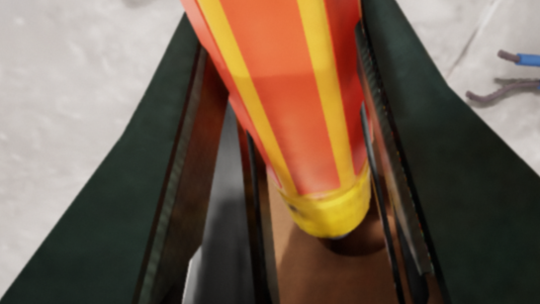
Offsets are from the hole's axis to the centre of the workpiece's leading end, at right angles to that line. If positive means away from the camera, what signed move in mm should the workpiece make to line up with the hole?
+1.3 mm
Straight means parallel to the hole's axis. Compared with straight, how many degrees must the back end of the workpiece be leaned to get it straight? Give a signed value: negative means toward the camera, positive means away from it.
+10°
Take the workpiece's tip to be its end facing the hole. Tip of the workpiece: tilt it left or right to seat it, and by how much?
Right by 3°
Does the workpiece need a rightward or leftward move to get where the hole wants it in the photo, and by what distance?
Rightward, 6.8 mm
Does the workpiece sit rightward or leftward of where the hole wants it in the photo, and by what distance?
Leftward, 6.8 mm
